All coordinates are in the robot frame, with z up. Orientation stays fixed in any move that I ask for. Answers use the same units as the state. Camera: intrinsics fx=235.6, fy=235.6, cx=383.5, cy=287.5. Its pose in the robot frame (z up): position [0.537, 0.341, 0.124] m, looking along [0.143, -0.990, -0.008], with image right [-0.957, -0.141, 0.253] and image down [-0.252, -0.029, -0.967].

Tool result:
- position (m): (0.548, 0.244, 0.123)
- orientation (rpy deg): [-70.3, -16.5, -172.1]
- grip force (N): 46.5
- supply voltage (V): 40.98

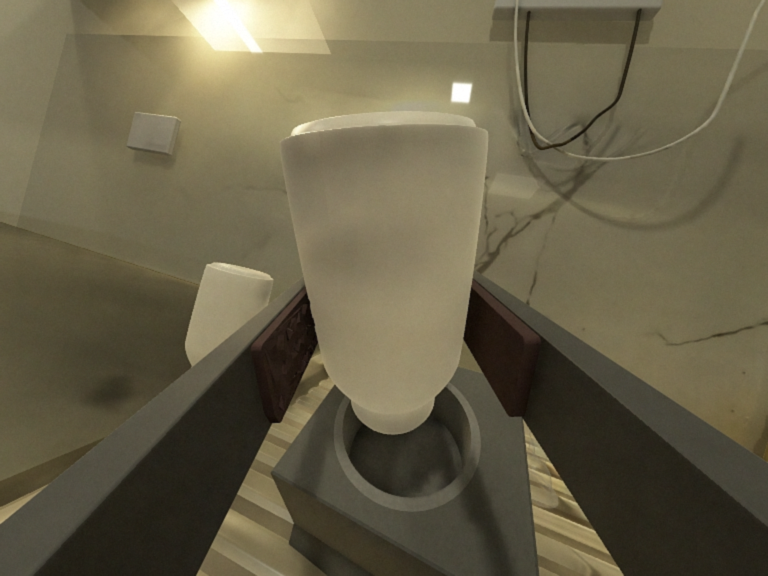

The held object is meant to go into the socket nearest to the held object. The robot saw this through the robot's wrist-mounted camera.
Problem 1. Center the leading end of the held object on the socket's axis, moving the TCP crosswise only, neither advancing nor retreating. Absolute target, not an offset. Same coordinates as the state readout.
(0.541, 0.250, 0.121)
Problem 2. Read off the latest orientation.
[-70.3, -16.5, -172.1]
